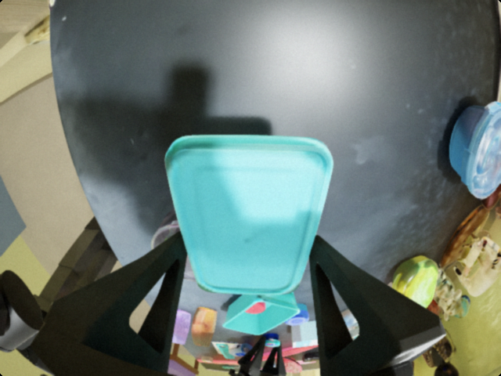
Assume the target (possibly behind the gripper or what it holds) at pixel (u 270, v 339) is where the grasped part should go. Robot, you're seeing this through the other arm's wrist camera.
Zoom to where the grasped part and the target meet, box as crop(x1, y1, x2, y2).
crop(200, 276, 300, 376)
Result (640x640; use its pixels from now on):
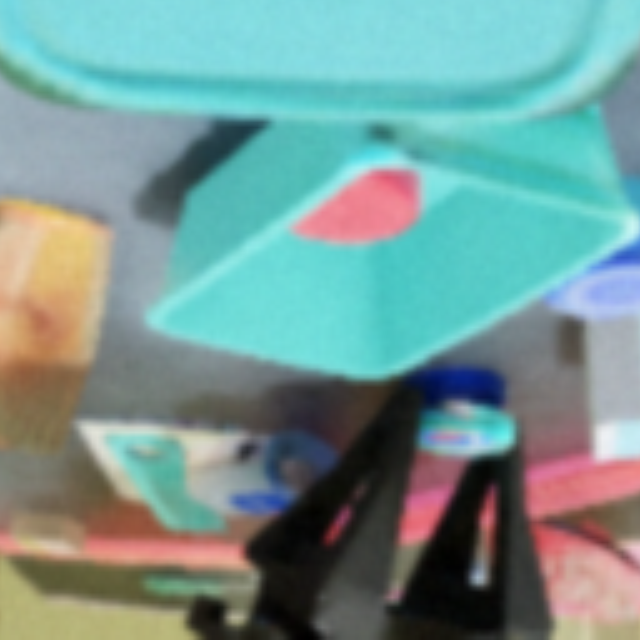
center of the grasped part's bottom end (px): (459, 422)
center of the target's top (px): (454, 404)
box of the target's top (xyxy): [399, 387, 508, 419]
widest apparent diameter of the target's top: 109 px
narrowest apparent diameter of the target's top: 32 px
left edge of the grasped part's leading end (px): (402, 417)
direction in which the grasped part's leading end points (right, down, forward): [0.18, -0.47, 0.86]
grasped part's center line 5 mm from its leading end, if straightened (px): (459, 436)

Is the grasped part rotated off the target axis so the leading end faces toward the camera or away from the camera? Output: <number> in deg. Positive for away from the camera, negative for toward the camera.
2.6

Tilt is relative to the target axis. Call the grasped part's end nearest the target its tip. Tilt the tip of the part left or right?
Left

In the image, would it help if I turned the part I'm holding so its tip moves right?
No

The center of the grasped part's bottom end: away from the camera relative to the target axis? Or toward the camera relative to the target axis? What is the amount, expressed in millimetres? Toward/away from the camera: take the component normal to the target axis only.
Hard to tell from this view: probably between 3.0 mm toward and 19.0 mm away. A closer look or another angle would help.
